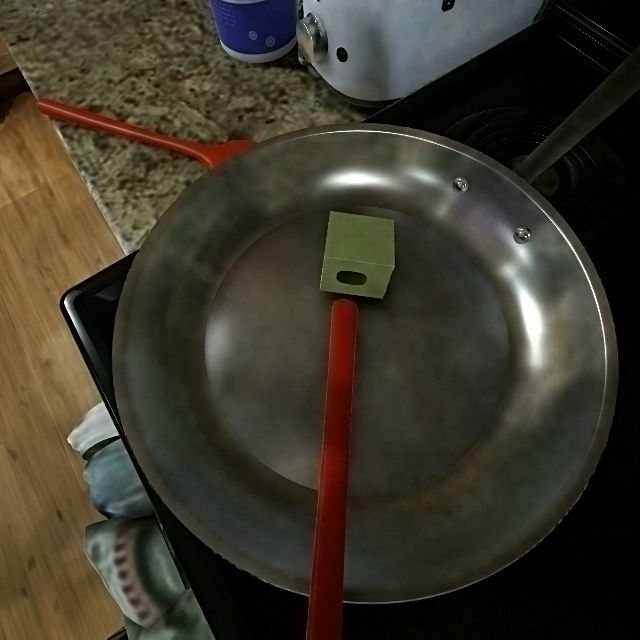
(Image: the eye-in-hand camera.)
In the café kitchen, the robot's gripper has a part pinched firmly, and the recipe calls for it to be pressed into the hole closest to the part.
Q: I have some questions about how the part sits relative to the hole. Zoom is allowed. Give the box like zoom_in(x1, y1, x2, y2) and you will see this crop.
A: zoom_in(280, 250, 430, 400)
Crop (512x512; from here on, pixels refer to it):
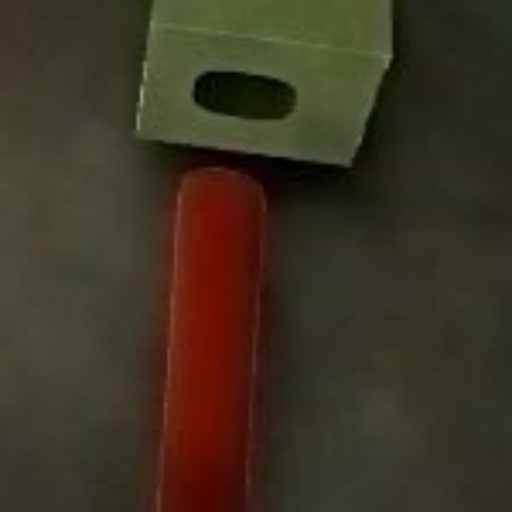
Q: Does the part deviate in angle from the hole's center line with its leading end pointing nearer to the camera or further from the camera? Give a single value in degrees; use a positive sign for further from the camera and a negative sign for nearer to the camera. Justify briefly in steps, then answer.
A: Leading end at [222, 176]
50 mm back along its center line: [208, 398]
If it were straight, that would be at [204, 405]
The difference has a component of 7.7 px nearer to the camera
At about 2.85 px/mm, that's 7.7 / 2.85 = 2.7 mm
Its rear end leans asin(2.7 / 50) = 3° that way, so its leading end points further from the camera
Answer: 3
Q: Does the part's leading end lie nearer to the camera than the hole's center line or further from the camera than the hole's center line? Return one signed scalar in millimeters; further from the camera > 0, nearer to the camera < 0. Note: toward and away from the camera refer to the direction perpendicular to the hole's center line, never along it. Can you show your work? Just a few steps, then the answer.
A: Leading end at [222, 176], hole at [244, 96]
Gap along the axis ≈ 20.6 mm
Pushed straight in, it lands at [229, 96]
Its miss has a component of 1.5 px further from the camera
Scale that way ≈ 3.36 px/mm
Offset = 1.5 / 3.36 = 0.4 mm
Answer: 0.4
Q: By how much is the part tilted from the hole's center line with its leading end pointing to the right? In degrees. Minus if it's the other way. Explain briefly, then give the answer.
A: Leading end at [222, 176]
50 mm back along its center line: [208, 398]
If it were straight, that would be at [204, 405]
The difference has a component of 3.0 px to the right
At about 5.94 px/mm, that's 3.0 / 5.94 = 0.5 mm
Its rear end leans asin(0.5 / 50) = 1° that way, so its leading end points to the left
Answer: -1
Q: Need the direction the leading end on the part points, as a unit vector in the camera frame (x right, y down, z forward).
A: [0.09, -0.78, 0.62]
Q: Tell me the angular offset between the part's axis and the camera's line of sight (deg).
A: 48
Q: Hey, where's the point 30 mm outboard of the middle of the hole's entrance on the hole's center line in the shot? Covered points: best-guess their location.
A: [236, 214]
